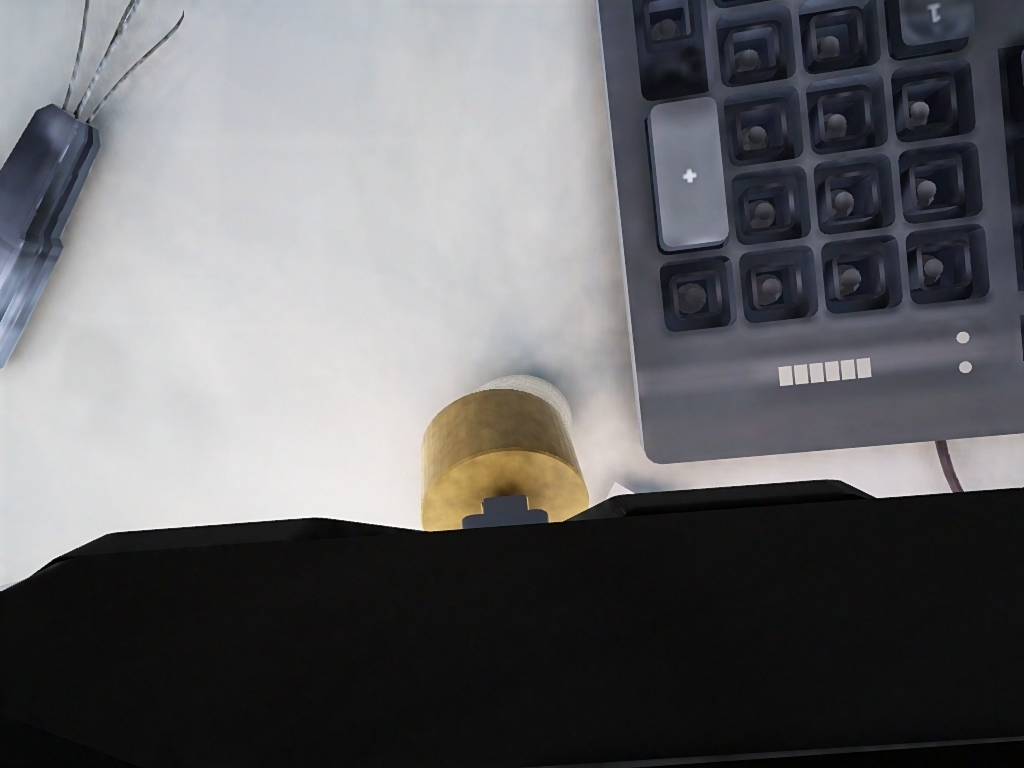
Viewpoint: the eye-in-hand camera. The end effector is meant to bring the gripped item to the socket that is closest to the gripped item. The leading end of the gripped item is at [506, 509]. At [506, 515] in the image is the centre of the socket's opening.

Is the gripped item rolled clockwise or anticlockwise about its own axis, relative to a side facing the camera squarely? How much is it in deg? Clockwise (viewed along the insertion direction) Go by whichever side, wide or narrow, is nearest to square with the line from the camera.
Anticlockwise, 3°
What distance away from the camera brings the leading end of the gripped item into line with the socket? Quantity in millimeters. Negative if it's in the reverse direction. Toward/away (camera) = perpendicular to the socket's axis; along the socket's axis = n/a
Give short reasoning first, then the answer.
Leading end at [506, 509], socket at [506, 515]
Gap along the axis ≈ 1.7 mm
Pushed straight in, it lands at [505, 503]
Its miss has a component of 12.1 px nearer to the camera
Scale that way ≈ 3.5 px/mm
Offset = 12.1 / 3.5 = 3.5 mm
Answer: +3.5
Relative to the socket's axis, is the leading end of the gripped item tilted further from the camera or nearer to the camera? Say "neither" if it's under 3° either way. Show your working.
If it were straight, the gripped item would be seen about 46° from end-on
It's seen about 55° from end-on
Its rear end leans 55 - 46 = 9° further from the camera, so its leading end points nearer to the camera
Answer: Nearer
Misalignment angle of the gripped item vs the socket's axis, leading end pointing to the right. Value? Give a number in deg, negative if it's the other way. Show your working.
Leading end at [506, 509]
10 mm back along its center line: [508, 553]
If it were straight, that would be at [512, 547]
The difference has a component of 4.8 px to the left
At about 5.35 px/mm, that's 4.8 / 5.35 = 0.9 mm
Its rear end leans asin(0.9 / 10) = 5° that way, so its leading end points to the right
Answer: +5
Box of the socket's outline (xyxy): [480, 494, 531, 535]
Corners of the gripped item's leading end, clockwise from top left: [482, 498], [526, 494], [529, 519], [487, 523]
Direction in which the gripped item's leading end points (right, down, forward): [-0.05, -0.68, 0.73]
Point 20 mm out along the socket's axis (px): [519, 597]
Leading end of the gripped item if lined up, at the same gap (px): [507, 521]
